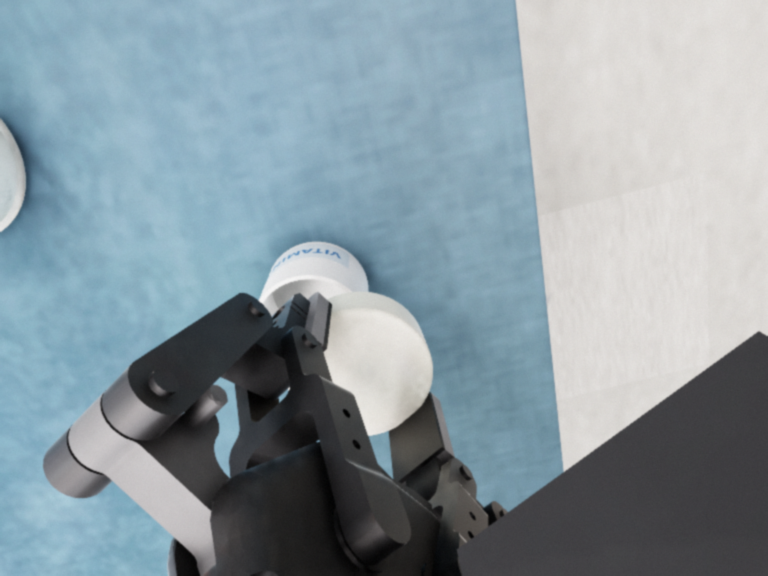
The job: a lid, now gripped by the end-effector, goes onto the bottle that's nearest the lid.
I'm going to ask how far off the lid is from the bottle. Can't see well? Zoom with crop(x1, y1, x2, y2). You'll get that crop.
crop(190, 170, 510, 490)
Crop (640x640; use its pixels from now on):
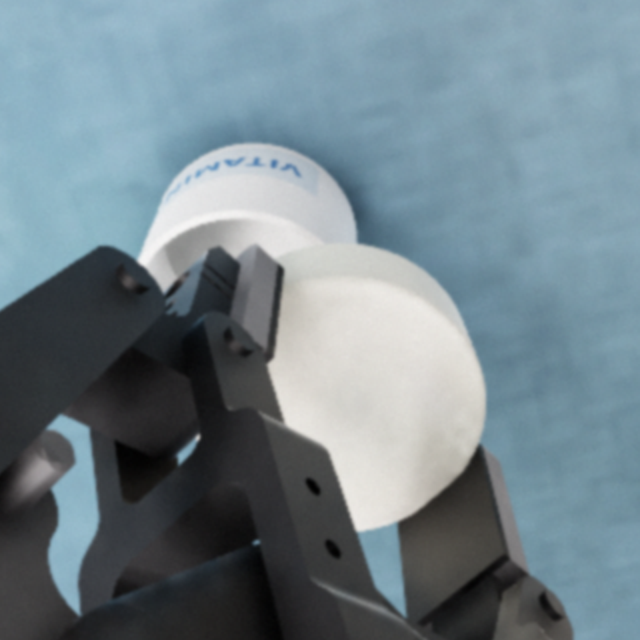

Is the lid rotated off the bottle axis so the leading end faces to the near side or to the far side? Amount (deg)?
Far side, 1°

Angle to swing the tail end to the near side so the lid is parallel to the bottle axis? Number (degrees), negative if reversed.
-1

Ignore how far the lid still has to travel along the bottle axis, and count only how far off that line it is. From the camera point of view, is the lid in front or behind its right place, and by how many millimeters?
Behind, 3.4 mm

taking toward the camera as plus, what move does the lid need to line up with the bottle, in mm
+3.4 mm

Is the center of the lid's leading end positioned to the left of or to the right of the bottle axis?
Right

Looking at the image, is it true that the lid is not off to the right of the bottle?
No

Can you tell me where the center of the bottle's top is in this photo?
(241, 319)

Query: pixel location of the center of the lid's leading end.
(338, 364)

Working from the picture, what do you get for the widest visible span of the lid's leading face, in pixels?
263 px

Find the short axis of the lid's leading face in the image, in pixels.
232 px

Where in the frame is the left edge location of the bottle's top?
(122, 309)

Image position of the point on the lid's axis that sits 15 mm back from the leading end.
(340, 402)

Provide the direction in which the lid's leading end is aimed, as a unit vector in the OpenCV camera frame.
[-0.06, -0.37, 0.93]

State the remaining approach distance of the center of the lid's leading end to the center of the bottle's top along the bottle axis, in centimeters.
0.98 cm

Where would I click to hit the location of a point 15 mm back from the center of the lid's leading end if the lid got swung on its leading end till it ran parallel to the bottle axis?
(338, 403)

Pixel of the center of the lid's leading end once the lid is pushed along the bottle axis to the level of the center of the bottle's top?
(338, 341)
